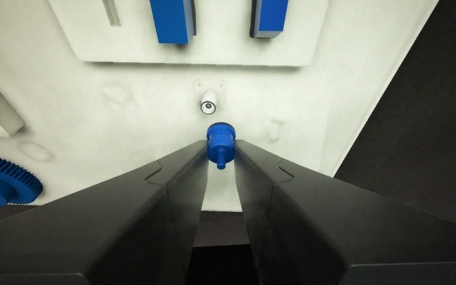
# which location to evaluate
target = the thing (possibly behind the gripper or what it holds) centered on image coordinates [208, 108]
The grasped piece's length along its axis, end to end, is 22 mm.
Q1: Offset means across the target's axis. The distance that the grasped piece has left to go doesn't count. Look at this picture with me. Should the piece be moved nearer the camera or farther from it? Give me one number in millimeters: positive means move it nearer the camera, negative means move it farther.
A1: +3.4 mm

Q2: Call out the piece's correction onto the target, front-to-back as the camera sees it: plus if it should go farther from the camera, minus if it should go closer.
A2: -3.4 mm

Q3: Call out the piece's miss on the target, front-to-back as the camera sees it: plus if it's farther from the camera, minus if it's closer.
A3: +3.4 mm

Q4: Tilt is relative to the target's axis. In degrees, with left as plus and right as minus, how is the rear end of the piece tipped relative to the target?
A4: -3.3°

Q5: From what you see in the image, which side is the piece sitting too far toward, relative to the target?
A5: The right

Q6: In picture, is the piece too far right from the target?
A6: Yes
